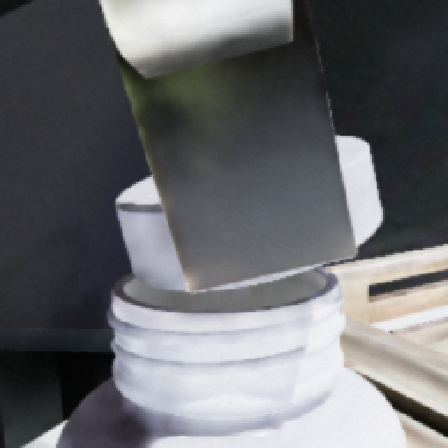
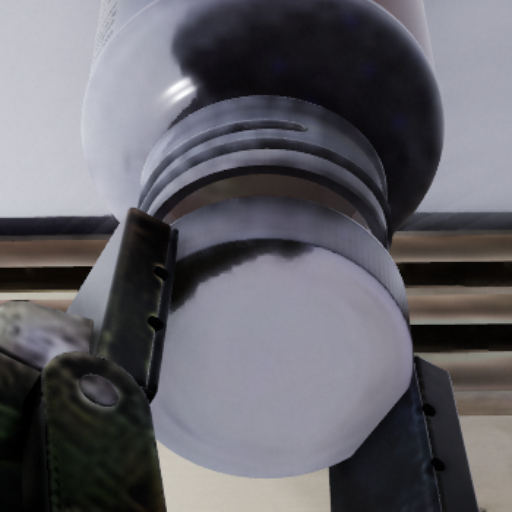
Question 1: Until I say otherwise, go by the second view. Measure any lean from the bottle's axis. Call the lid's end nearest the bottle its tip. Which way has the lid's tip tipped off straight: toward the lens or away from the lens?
Away from the lens, by 13°.

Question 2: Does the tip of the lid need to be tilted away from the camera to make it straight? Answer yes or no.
no

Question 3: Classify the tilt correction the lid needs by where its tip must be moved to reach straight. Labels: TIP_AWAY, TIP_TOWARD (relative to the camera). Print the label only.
TIP_TOWARD

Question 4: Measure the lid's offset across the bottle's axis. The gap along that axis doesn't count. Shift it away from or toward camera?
Toward

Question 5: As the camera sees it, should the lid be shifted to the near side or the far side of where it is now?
the near side
